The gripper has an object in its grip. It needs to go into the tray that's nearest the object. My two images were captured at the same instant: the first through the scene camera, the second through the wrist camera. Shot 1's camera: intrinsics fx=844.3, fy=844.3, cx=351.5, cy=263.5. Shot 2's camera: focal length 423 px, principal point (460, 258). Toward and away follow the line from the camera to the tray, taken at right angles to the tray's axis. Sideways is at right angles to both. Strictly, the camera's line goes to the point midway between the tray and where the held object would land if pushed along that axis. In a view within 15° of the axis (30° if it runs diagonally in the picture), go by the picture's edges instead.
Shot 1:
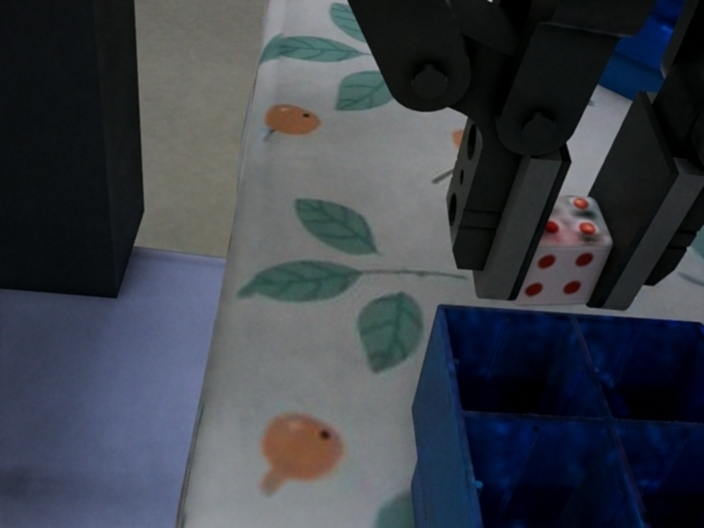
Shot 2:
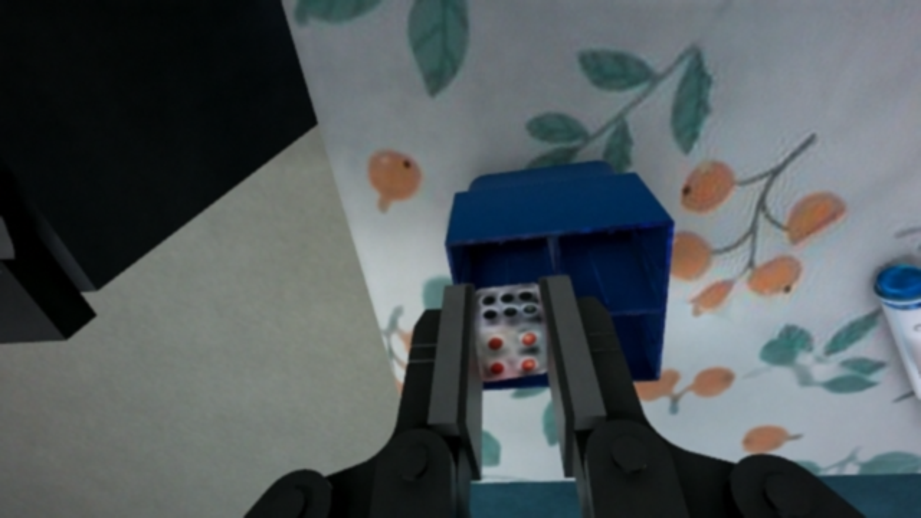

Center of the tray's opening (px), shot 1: (520, 359)
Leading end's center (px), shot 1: (541, 282)
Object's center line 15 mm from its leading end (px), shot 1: (563, 223)
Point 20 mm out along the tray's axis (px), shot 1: (546, 289)
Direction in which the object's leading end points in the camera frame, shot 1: [-0.13, 0.75, 0.65]
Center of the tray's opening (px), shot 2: (506, 283)
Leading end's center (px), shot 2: (508, 309)
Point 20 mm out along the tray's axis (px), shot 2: (508, 328)
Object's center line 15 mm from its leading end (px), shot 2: (511, 352)
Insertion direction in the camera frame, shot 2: [0.07, -0.53, 0.84]
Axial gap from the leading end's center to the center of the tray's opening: 17.8 mm
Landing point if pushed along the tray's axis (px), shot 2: (506, 270)
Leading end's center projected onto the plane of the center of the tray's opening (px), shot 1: (519, 344)
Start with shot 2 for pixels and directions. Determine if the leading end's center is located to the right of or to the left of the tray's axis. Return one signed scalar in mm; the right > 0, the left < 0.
0.3
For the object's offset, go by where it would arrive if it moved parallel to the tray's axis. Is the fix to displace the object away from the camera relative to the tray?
Yes
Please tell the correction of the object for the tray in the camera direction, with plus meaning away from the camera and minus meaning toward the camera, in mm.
+4.5 mm
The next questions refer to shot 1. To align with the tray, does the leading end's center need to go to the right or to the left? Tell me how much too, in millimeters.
Right, 1.3 mm
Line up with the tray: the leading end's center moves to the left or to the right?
Right
